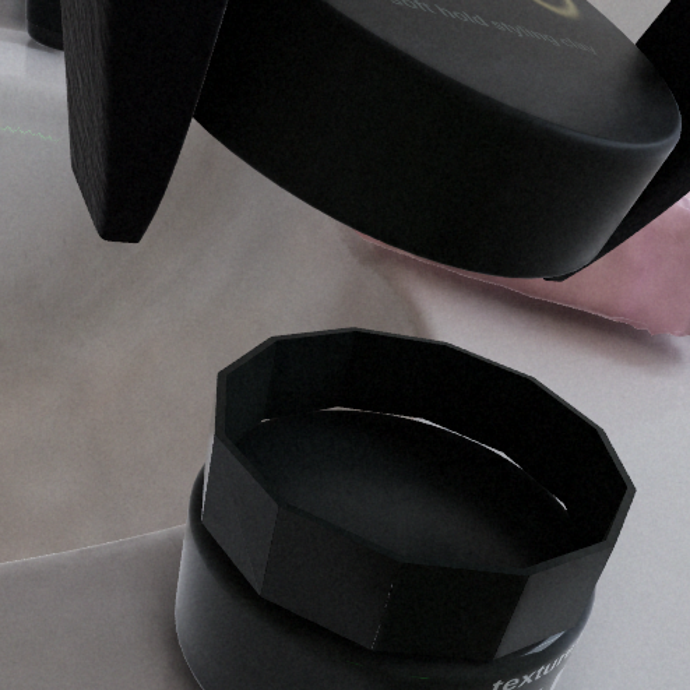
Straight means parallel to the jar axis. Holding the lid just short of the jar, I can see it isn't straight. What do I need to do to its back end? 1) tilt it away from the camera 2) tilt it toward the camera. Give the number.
1

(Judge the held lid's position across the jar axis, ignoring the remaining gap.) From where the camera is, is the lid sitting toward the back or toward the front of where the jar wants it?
back

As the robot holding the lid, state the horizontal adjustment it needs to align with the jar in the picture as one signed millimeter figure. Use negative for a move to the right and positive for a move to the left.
-18.2 mm

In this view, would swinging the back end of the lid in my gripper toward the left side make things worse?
No

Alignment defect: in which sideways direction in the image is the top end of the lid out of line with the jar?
Right

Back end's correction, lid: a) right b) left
b
